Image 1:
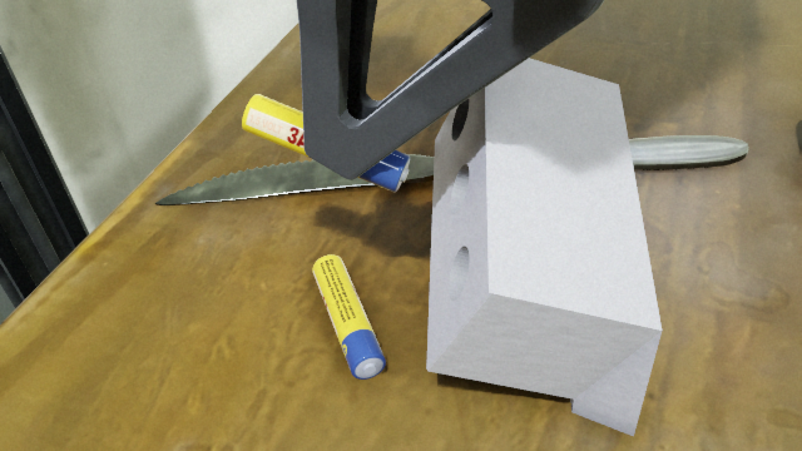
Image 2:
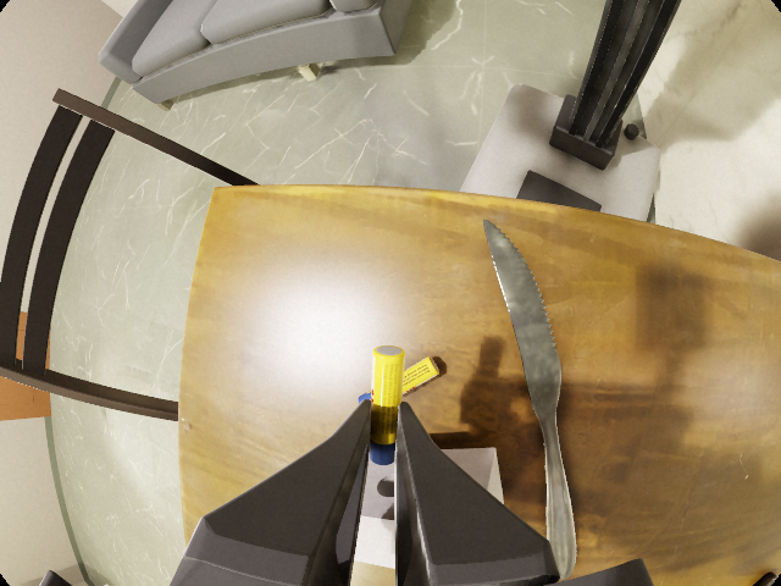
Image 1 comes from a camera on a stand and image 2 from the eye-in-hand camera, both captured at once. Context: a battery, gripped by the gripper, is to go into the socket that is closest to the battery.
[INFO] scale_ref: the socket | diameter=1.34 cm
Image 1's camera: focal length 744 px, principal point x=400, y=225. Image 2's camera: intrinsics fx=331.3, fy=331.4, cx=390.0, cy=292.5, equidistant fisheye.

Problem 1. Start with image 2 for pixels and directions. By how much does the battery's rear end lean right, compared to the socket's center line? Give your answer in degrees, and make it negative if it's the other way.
19
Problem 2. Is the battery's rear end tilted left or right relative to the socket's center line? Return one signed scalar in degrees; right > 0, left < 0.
19
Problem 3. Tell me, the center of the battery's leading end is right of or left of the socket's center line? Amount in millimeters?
right, 0.1 mm
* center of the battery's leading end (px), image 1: x=406, y=176
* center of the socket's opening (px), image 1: x=459, y=189
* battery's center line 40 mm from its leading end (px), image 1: x=264, y=117
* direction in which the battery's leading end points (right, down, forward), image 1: [0.92, 0.38, -0.08]
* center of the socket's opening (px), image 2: x=393, y=484
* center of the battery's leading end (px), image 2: x=382, y=459
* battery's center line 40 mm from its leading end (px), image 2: x=388, y=362
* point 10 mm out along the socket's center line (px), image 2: x=386, y=467
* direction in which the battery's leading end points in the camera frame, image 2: [-0.05, 0.98, 0.21]
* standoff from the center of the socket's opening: 14.5 mm
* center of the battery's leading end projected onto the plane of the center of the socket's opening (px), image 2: x=393, y=484
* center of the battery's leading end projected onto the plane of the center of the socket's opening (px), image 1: x=459, y=189
